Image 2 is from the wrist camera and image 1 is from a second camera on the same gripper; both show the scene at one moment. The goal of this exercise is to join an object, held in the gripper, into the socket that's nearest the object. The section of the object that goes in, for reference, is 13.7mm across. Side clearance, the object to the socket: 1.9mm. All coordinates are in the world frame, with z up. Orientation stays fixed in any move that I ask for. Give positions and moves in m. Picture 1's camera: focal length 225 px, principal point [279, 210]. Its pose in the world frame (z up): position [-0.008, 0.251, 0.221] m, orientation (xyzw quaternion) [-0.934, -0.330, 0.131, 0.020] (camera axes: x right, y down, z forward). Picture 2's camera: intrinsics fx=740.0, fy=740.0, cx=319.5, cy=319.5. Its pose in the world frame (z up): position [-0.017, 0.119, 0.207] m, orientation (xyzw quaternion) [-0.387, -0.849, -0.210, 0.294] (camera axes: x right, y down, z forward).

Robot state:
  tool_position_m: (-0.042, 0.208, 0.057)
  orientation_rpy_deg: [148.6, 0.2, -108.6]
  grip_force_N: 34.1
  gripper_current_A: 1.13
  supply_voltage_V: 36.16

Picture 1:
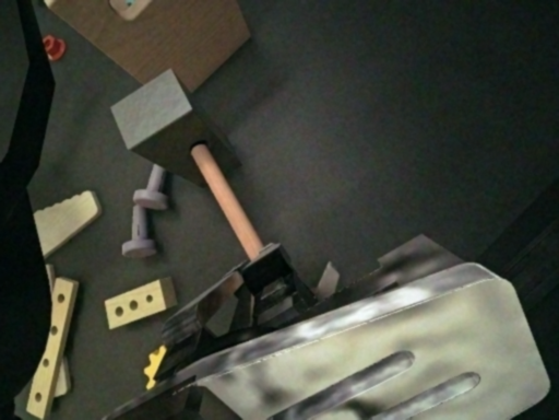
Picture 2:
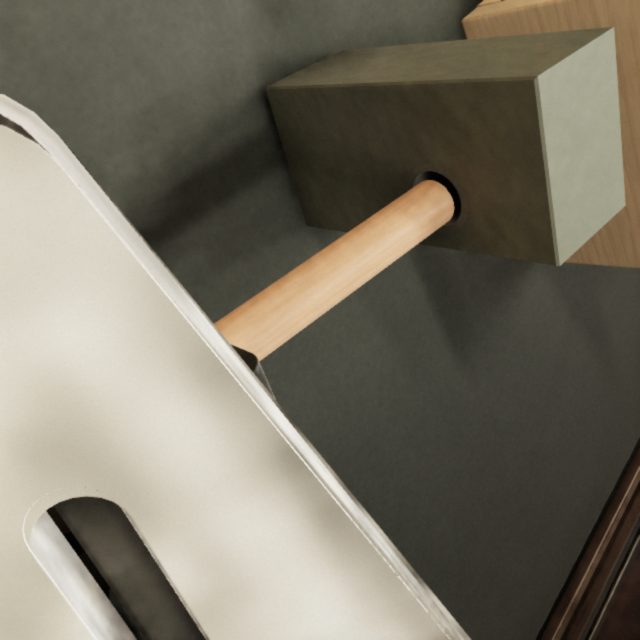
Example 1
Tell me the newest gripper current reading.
1.13 A
